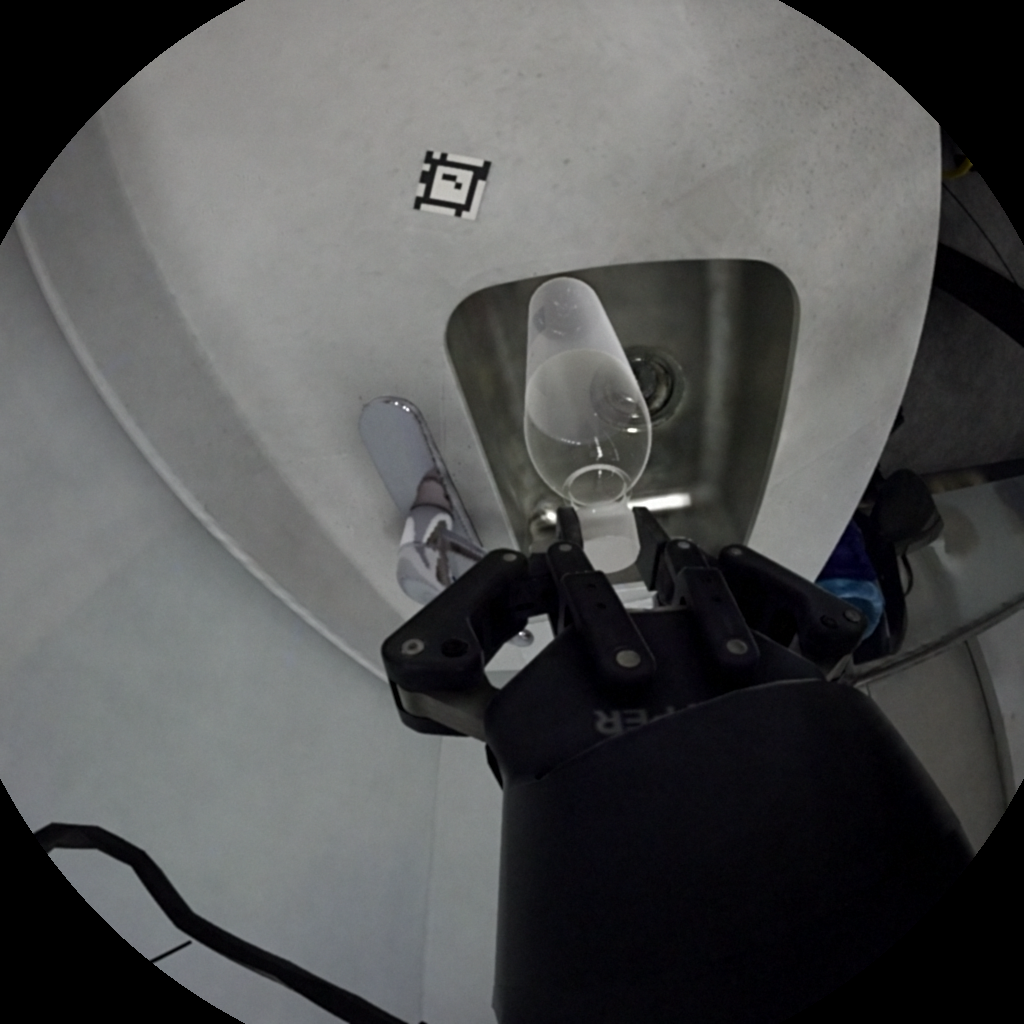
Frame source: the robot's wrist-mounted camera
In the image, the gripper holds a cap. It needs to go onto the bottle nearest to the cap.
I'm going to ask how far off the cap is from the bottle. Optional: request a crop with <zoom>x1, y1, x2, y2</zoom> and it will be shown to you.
<zoom>520, 400, 690, 570</zoom>
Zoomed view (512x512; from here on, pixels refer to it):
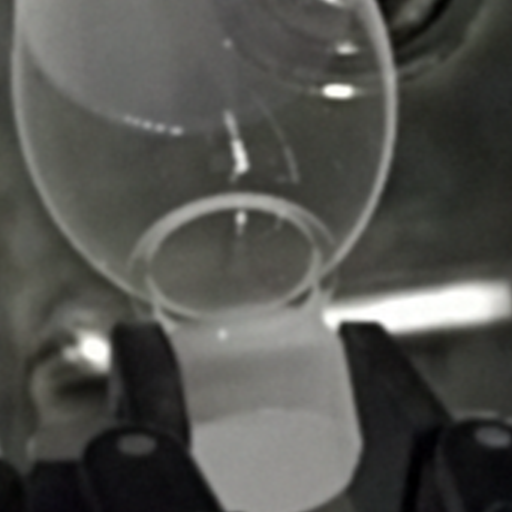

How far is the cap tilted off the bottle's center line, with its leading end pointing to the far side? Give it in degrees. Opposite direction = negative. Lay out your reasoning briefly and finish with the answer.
If it were straight, the cap would be seen about 50° from end-on
It's seen about 54° from end-on
Its tail end leans 54 - 50 = 4° to the far side, so its leading end points to the near side
=> -4

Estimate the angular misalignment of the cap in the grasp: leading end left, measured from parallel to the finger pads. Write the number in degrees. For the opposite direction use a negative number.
0

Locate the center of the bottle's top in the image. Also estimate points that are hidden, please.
x=234, y=283

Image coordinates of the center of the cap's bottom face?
x=245, y=369

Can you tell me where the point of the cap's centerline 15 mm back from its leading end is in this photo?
x=256, y=456

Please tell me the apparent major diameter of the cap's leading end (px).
201 px

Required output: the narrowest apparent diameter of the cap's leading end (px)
119 px

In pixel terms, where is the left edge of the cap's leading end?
x=145, y=382

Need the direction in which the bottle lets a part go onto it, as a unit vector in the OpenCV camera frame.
[0.05, -0.74, 0.67]

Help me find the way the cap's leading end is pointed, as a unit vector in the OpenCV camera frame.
[0.02, -0.79, 0.62]

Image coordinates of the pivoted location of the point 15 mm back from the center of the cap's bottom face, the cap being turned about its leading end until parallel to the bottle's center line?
x=256, y=451

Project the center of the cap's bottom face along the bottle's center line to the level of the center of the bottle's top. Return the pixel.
x=233, y=283

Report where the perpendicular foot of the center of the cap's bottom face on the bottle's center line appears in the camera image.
x=246, y=368

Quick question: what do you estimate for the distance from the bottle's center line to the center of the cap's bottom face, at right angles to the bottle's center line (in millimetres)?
0.2 mm
